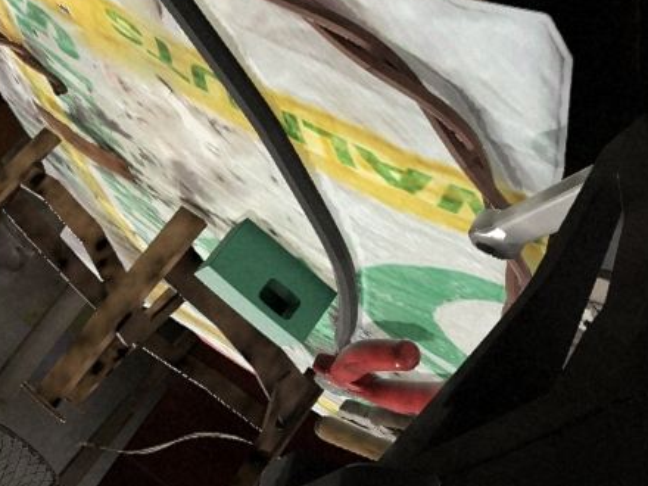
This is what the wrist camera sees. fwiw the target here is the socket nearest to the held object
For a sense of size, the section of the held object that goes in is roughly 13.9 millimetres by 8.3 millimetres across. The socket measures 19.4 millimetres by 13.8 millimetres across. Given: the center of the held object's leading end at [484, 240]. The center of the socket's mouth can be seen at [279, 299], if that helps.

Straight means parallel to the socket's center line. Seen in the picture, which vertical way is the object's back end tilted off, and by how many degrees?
Up, 3°
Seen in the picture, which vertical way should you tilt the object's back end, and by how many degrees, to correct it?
Down, 3°
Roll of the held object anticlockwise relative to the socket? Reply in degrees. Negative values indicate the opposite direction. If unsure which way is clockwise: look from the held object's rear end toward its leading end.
6
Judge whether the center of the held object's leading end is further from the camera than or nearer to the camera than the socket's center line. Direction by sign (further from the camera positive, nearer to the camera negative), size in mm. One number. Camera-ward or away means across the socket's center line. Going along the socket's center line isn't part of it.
-0.5
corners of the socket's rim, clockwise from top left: [272, 275], [303, 301], [287, 323], [255, 296]
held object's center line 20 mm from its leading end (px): [523, 223]
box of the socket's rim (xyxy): [255, 275, 303, 323]
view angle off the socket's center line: 16 degrees
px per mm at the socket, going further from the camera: 1.9
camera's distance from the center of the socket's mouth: 39.2 cm
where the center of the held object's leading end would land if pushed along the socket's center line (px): [278, 299]
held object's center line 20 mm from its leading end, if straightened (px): [526, 227]
